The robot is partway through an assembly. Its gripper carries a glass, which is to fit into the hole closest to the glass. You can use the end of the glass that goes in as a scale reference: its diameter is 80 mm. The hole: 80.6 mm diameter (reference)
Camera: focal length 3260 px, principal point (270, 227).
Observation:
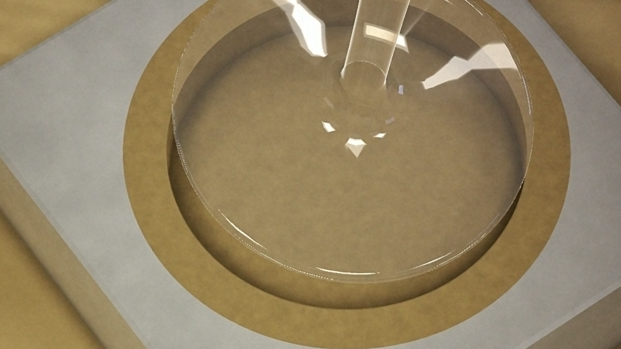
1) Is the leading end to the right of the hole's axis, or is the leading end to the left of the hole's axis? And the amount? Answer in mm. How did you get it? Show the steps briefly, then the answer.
Leading end at (353, 116), hole at (346, 148)
Gap along the axis ≈ 12.3 mm
Pushed straight in, it lands at (352, 144)
Its miss has a component of 5.8 px to the right
Scale that way ≈ 4.47 px/mm
Offset = 5.8 / 4.47 = 1.3 mm
So: right, 1.3 mm
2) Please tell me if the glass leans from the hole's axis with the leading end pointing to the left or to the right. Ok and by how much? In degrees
left, 6°
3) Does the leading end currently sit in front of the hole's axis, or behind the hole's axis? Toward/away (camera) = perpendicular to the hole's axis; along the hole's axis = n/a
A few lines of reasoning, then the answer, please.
Leading end at (353, 116), hole at (346, 148)
Gap along the axis ≈ 12.3 mm
Pushed straight in, it lands at (352, 144)
Its miss has a component of 4.2 px away from the viewer
Scale that way ≈ 3.89 px/mm
Offset = 4.2 / 3.89 = 1.1 mm
So: behind
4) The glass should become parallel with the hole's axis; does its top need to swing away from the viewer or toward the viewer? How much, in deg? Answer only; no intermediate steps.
away, 5°
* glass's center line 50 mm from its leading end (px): (381, 13)
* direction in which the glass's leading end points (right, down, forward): [-0.09, 0.39, 0.91]
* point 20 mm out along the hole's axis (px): (347, 103)
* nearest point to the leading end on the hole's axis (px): (347, 120)
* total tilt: 8°
